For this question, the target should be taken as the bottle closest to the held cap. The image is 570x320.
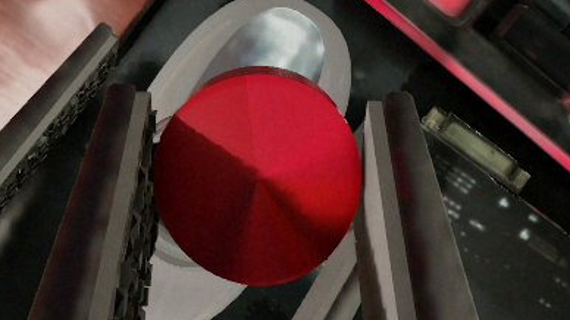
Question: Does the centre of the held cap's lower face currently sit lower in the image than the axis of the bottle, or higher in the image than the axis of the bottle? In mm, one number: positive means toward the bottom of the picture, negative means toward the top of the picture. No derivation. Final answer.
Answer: -7.7
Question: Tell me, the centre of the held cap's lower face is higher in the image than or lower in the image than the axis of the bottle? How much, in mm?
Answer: 7.7 mm higher
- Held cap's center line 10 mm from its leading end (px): [258, 171]
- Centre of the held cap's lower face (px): [258, 161]
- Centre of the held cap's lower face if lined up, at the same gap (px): [189, 210]
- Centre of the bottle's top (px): [190, 207]
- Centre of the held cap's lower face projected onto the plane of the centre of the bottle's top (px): [259, 159]
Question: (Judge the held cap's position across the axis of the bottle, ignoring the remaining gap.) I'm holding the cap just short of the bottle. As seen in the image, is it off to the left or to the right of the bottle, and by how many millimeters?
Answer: To the right, 11.0 mm
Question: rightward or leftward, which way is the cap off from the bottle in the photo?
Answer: rightward
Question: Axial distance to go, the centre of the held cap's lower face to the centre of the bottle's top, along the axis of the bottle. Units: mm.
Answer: Hard to tell from nearly end-on: about 0 to 10 mm. A side view would settle it.
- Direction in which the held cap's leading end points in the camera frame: [-0.01, 0.03, 1.00]
